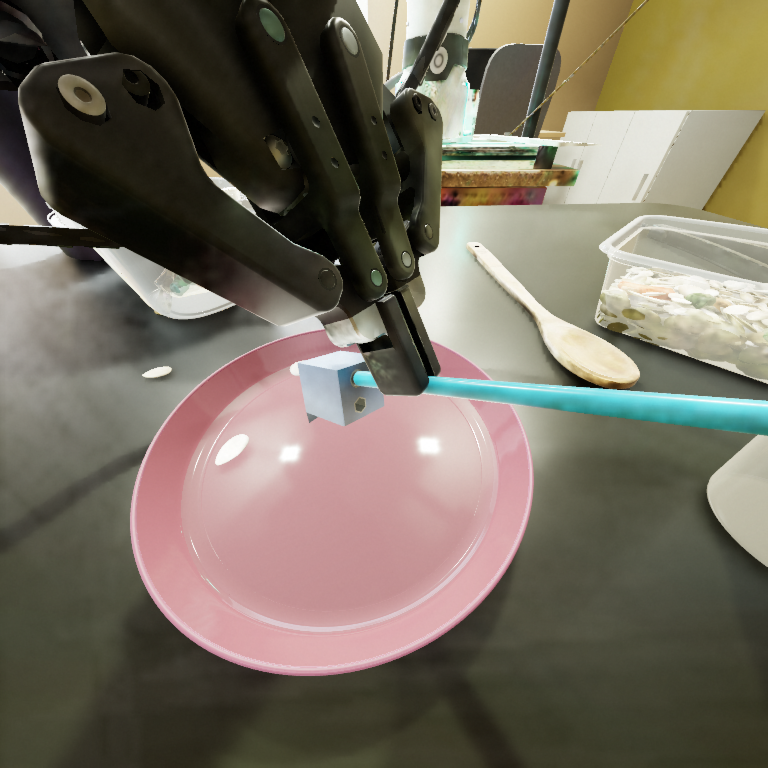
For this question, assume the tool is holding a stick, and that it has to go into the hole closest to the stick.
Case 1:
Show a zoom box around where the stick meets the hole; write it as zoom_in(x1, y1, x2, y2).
zoom_in(320, 330, 420, 430)
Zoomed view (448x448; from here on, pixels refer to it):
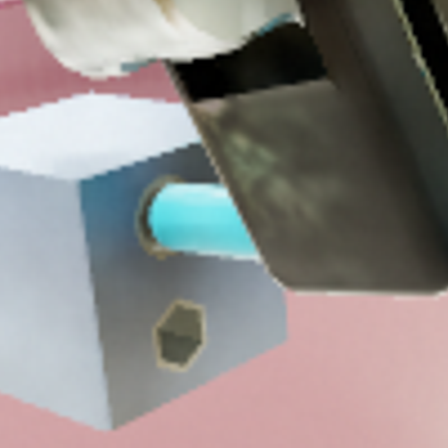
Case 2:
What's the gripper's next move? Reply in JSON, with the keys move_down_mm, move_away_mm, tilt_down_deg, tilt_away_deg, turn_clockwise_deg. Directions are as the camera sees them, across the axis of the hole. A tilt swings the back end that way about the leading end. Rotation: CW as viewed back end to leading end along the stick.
{"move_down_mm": 0.1, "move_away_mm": 3.0, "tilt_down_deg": 4, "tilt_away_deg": 1, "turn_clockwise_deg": 0}
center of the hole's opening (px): [166, 216]
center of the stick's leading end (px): [170, 216]
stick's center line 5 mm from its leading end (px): [203, 219]
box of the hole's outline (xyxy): [140, 182, 191, 251]
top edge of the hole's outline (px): [173, 182]
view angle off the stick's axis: 43.4°
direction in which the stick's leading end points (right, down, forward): [-0.75, -0.08, 0.66]
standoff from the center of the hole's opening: 3.7 mm
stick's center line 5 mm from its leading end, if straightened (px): [203, 222]
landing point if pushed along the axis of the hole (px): [147, 211]
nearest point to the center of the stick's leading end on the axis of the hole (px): [189, 221]
